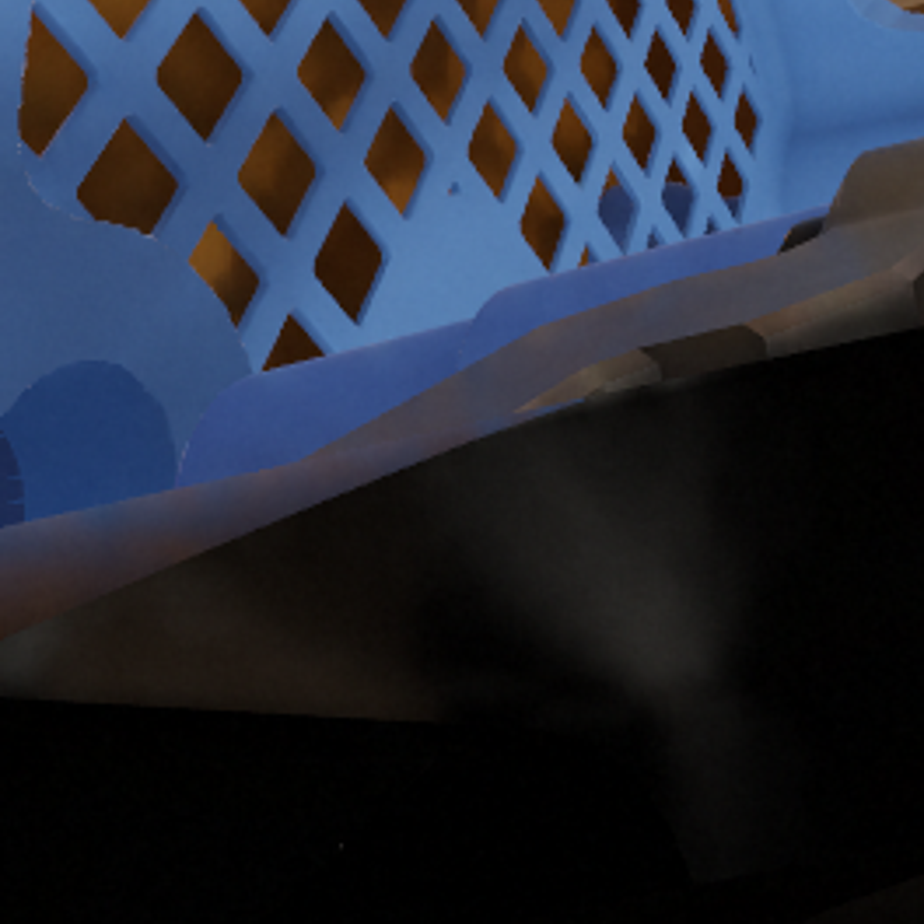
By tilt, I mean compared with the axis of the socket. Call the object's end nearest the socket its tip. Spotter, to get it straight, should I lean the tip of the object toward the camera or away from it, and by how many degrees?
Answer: Away from the camera, 2°

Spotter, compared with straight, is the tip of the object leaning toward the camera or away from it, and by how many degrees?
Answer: Toward the camera, 2°

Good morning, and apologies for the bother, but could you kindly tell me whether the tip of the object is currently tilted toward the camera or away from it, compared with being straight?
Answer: Toward

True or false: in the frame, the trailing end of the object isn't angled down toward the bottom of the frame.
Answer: True

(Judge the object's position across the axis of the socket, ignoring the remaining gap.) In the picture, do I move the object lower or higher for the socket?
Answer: Move it higher in the picture.

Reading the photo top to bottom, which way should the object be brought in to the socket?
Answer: Toward the top

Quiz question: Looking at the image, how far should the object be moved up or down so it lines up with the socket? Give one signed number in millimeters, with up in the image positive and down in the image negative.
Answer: +3 mm
